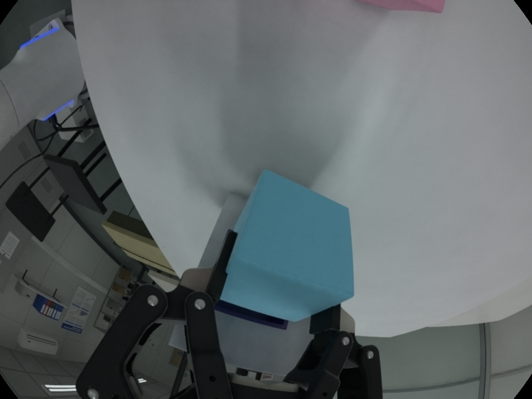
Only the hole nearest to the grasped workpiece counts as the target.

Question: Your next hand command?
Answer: Tilt the grasped workpiece's back end 4° to the left and 5° toward the bottom of the picture, pivoting on its leading end. Shift the grasped workpiece 1 mm toward the top of the picture. Then guide it straight in.
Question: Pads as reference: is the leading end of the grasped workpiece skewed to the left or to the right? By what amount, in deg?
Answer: 0°
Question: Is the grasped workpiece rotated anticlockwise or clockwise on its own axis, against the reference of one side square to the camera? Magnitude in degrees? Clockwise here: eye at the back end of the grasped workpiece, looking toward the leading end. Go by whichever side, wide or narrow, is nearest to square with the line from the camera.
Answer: Anticlockwise, 29°
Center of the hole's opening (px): [255, 278]
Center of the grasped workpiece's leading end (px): [263, 271]
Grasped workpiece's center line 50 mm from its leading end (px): [297, 237]
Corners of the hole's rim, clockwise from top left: [230, 233], [296, 256], [283, 325], [205, 302]
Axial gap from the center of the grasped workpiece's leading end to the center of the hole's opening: 21 mm
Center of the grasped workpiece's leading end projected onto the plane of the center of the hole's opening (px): [255, 279]
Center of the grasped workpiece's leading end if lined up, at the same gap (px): [263, 270]
